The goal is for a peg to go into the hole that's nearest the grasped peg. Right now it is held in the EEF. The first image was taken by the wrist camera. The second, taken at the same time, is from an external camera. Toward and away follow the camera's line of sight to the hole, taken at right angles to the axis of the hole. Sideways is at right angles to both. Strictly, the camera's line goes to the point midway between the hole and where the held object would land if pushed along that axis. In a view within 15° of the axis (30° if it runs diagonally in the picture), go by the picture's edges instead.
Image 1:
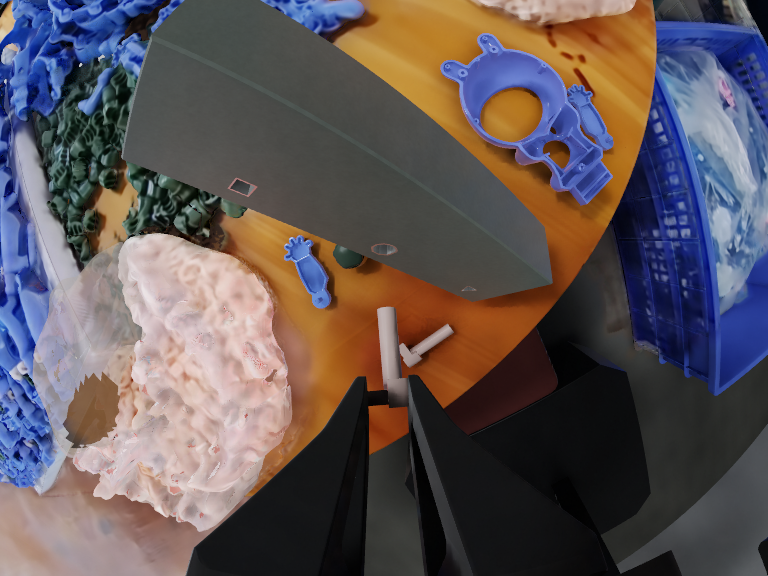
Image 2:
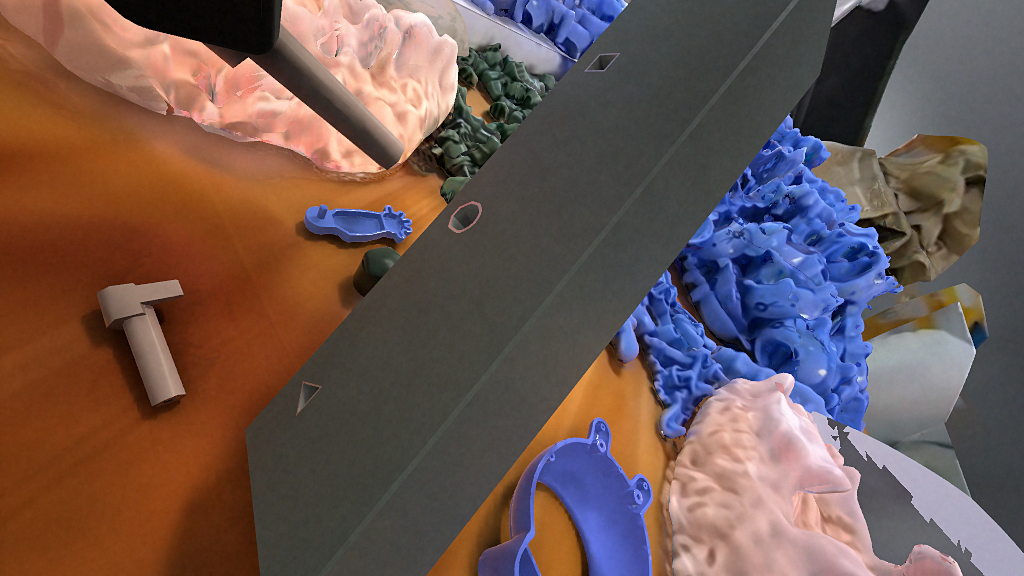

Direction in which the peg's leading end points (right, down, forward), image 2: [0.47, 0.37, 0.80]
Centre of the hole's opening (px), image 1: (384, 249)
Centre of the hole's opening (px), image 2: (464, 216)
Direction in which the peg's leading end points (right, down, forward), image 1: [-0.08, -0.95, 0.32]
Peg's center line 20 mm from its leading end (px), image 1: (391, 368)

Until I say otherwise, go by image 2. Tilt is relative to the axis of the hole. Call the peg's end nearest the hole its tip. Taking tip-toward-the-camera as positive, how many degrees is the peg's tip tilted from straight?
-6 degrees
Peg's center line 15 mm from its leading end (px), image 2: (318, 89)
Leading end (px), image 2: (392, 156)
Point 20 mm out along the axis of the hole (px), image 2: (406, 149)
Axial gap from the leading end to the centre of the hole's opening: 20.9 mm
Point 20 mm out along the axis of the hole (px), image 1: (381, 304)
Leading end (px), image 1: (386, 309)
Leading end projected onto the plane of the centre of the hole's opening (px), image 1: (389, 252)
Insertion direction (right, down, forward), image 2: [0.46, 0.49, 0.74]
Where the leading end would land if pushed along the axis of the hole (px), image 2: (456, 225)
